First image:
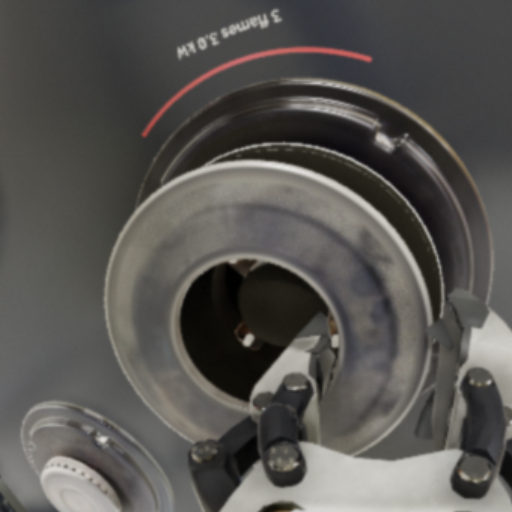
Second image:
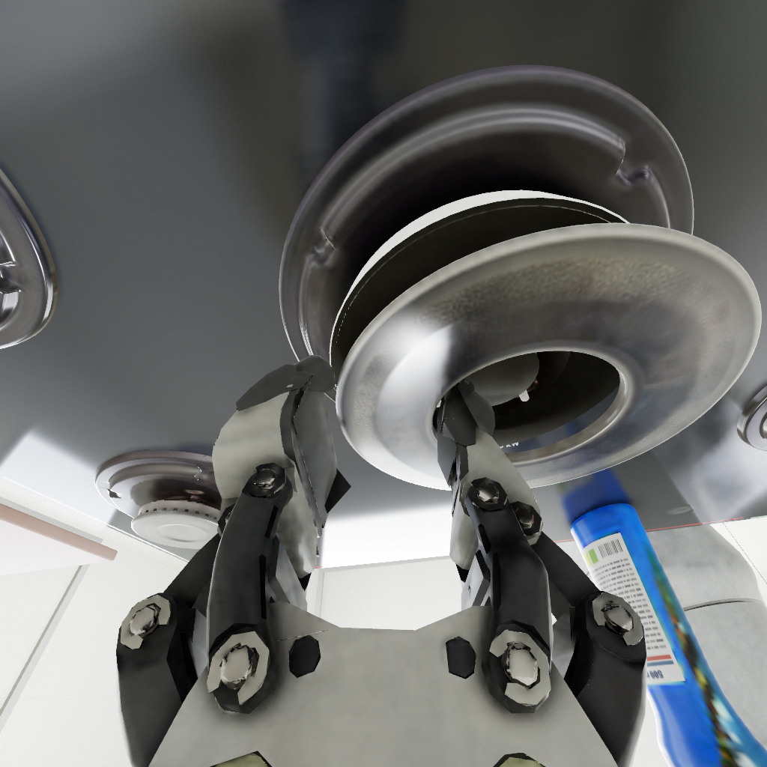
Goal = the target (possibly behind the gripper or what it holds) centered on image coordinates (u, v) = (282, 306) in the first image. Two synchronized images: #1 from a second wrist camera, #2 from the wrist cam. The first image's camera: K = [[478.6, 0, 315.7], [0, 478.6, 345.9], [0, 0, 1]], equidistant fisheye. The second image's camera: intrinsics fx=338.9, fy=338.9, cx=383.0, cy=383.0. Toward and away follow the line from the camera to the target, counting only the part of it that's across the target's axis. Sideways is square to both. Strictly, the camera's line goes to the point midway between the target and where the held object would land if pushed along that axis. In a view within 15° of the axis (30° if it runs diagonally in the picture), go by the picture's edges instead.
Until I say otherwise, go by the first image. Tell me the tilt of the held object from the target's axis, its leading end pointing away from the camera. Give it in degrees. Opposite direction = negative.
2.8
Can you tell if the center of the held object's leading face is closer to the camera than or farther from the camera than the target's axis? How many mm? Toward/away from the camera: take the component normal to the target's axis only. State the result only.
farther, 5.6 mm
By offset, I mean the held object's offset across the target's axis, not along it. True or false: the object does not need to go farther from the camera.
True
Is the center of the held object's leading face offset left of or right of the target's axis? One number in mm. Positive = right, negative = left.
-3.1
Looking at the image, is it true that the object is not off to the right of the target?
Yes
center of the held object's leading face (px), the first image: x=256, y=336
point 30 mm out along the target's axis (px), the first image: x=262, y=341
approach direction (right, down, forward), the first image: [0.18, -0.51, 0.84]
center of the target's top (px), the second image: x=490, y=376
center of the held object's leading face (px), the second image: x=520, y=408
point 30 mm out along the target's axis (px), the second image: x=510, y=435
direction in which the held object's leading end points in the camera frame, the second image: [-0.01, -0.75, 0.66]
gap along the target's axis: 20.5 mm
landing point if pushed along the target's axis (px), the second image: x=505, y=370
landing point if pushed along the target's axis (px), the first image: x=270, y=312
